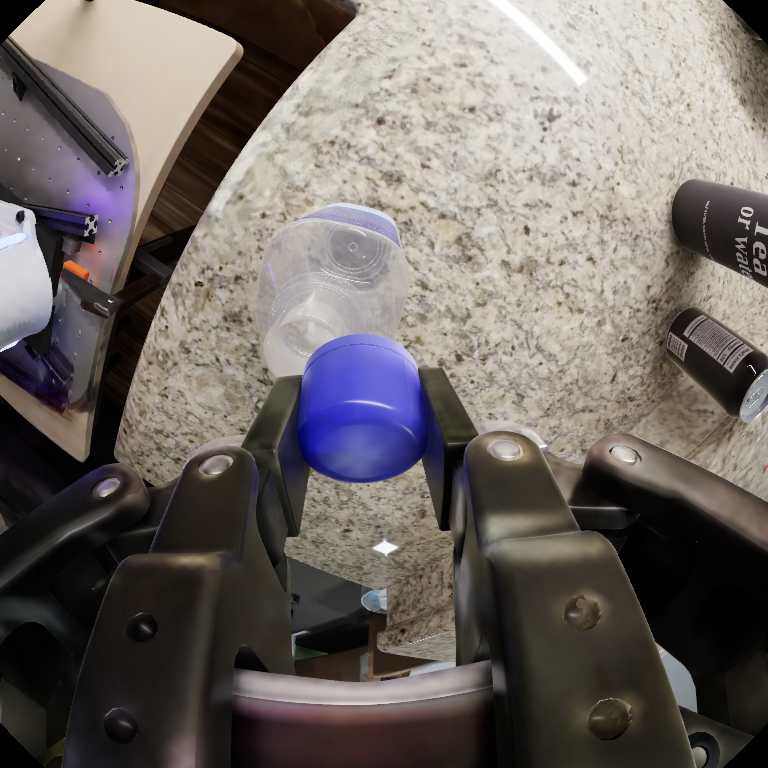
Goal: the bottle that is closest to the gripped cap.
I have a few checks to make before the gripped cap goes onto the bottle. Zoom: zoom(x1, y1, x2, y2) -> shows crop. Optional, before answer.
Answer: zoom(170, 190, 550, 570)
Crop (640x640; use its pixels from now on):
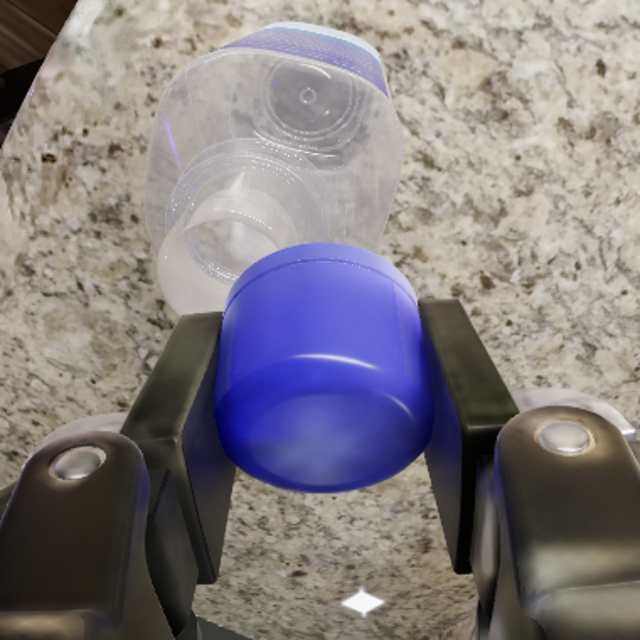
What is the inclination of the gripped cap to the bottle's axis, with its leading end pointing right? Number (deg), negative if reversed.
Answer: -7
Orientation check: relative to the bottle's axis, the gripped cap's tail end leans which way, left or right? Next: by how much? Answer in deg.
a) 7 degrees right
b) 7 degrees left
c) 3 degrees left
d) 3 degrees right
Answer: a
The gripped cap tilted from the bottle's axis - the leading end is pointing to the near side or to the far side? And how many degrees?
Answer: Near side, 9 degrees
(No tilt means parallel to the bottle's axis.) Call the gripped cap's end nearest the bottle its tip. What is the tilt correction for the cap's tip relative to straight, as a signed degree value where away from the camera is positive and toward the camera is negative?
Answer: +9°
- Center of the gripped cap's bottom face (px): [321, 322]
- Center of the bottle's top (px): [226, 278]
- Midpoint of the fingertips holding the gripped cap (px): [323, 366]
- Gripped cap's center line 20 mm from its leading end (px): [324, 423]
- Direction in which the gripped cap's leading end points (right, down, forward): [-0.06, -0.68, 0.73]
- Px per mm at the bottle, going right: 5.7
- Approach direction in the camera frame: [0.00, -0.54, 0.84]
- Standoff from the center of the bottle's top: 10.5 mm
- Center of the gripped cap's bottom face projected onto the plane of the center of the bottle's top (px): [325, 289]
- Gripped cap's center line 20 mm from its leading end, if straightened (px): [312, 405]
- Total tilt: 11 degrees
